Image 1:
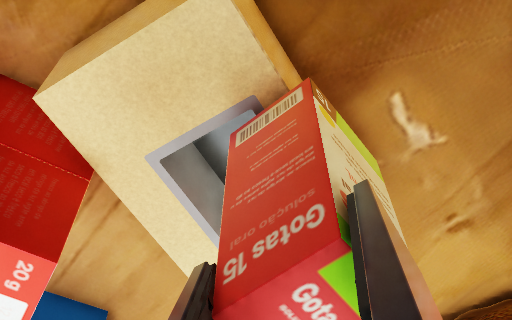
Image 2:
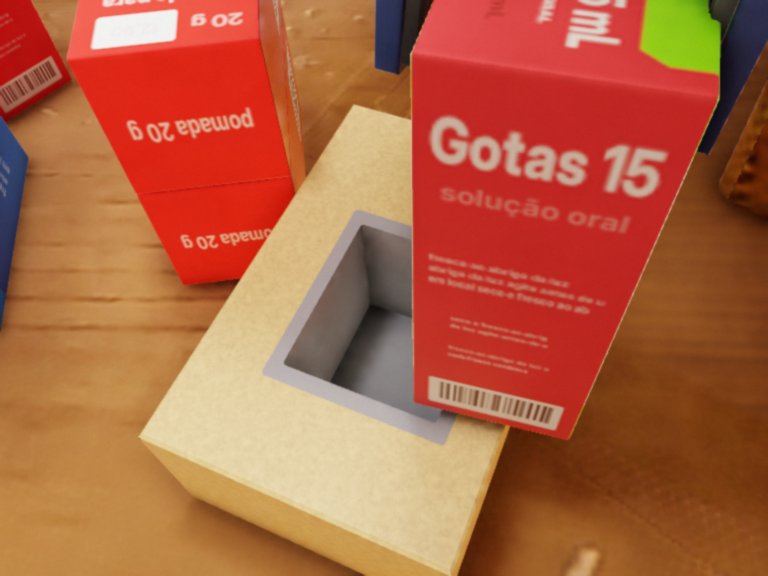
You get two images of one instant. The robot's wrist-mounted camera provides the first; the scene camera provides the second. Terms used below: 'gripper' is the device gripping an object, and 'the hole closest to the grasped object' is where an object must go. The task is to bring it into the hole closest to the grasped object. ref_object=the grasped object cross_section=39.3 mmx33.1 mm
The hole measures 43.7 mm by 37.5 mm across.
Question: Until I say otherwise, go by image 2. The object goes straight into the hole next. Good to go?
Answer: Not yet. Swing the object's back end 3° to the near side, pivoting on its leading end. Roll it 7° clockwise, as seen from its back end. Move the object 26 mm left and 7 mm to the far side. Then push it straight in.
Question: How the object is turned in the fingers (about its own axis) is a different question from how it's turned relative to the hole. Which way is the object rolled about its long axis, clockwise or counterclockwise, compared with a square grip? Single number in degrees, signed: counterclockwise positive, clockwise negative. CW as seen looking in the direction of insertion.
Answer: 7
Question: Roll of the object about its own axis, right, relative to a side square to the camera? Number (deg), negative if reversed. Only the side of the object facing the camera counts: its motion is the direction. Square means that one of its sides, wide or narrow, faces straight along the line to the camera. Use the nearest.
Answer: -1
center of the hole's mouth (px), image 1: (238, 181)
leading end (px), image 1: (304, 147)
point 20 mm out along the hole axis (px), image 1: (238, 214)
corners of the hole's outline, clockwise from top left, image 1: (158, 160), (251, 108), (314, 202), (226, 246)
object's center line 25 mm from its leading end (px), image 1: (309, 185)
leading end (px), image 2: (506, 344)
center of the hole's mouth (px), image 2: (395, 314)
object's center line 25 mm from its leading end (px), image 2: (519, 278)
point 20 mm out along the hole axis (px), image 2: (392, 266)
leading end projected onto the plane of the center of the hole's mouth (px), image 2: (504, 349)
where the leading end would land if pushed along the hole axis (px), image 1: (303, 144)
